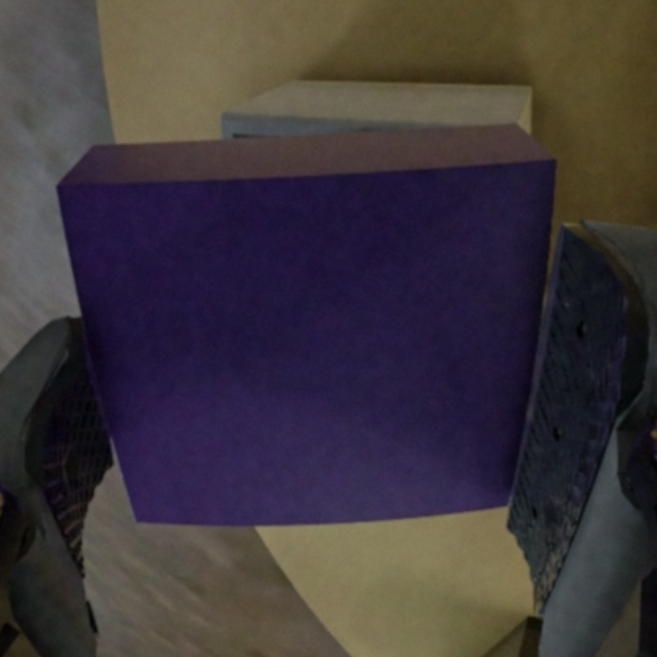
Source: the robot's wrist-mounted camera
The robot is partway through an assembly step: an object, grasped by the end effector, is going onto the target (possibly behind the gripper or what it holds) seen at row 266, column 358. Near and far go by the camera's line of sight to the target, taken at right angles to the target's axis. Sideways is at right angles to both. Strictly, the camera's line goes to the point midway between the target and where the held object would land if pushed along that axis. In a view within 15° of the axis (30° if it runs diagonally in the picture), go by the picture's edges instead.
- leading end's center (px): [313, 321]
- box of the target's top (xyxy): [216, 116, 513, 405]
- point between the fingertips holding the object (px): [315, 328]
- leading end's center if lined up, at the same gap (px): [316, 320]
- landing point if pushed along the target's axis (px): [356, 267]
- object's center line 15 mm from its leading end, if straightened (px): [274, 369]
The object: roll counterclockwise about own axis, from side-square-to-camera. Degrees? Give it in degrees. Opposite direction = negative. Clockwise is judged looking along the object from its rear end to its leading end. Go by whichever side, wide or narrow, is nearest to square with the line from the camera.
+0.6
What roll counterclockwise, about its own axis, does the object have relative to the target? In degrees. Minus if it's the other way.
-0.9
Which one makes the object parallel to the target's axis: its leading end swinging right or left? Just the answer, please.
right
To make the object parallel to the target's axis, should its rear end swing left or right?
left
